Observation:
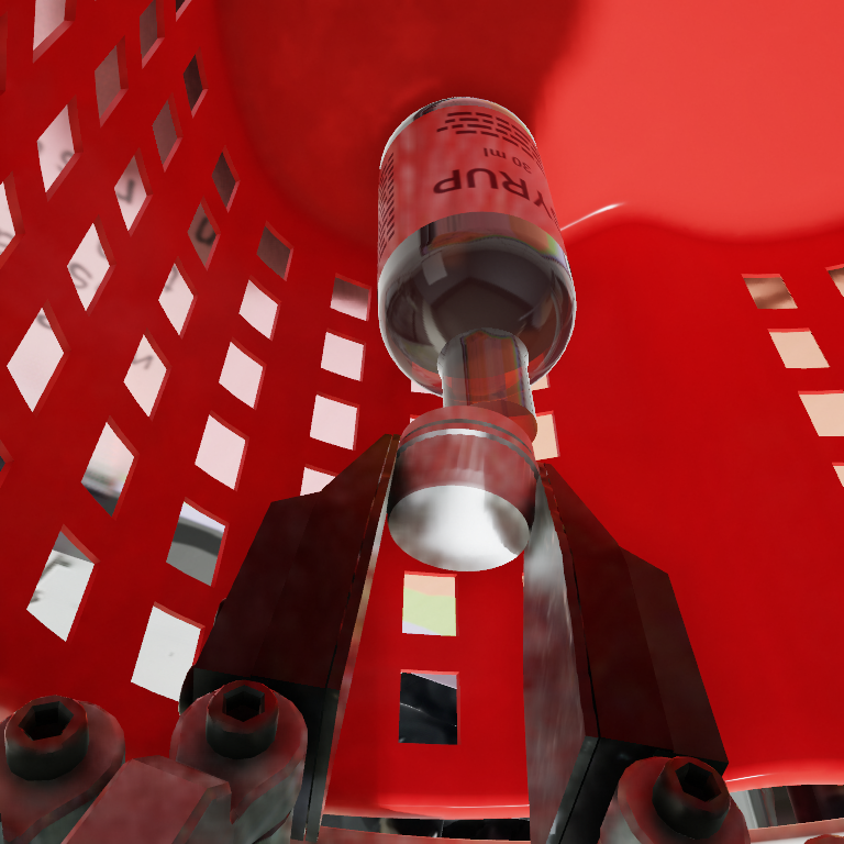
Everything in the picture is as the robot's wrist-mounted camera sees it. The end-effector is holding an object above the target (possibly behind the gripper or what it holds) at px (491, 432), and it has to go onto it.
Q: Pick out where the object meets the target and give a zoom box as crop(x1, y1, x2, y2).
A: crop(360, 370, 600, 610)
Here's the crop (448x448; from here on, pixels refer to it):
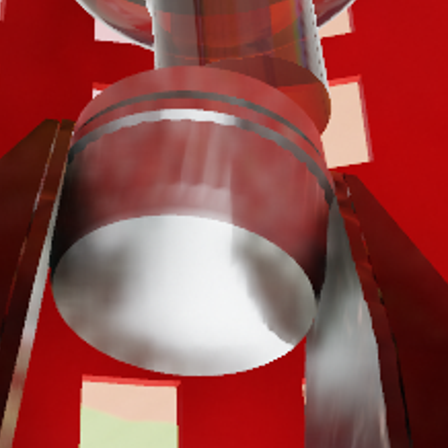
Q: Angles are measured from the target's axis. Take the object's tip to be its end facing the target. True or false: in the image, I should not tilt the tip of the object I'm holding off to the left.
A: False
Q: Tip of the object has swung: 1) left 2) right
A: 2
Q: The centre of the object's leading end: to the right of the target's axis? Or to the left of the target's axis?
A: Left
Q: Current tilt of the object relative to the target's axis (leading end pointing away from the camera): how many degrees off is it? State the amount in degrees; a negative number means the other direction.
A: 2
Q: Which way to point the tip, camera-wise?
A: Toward the camera.
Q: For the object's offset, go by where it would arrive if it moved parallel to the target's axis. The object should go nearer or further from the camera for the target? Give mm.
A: Nearer, 1.5 mm.
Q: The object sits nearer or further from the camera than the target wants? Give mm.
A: Further, 1.5 mm.
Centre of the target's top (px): [244, 116]
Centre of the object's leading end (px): [197, 154]
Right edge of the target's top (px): [332, 107]
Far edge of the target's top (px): [249, 171]
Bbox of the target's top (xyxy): [159, 55, 330, 171]
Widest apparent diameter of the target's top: 173 px
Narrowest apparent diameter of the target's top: 114 px
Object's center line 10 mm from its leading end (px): [188, 248]
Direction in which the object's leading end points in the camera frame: [0.11, -0.71, 0.70]
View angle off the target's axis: 48°
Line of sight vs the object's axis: 48°
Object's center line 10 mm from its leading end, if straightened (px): [206, 250]
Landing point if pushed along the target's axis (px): [195, 133]
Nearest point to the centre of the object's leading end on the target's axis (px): [247, 137]
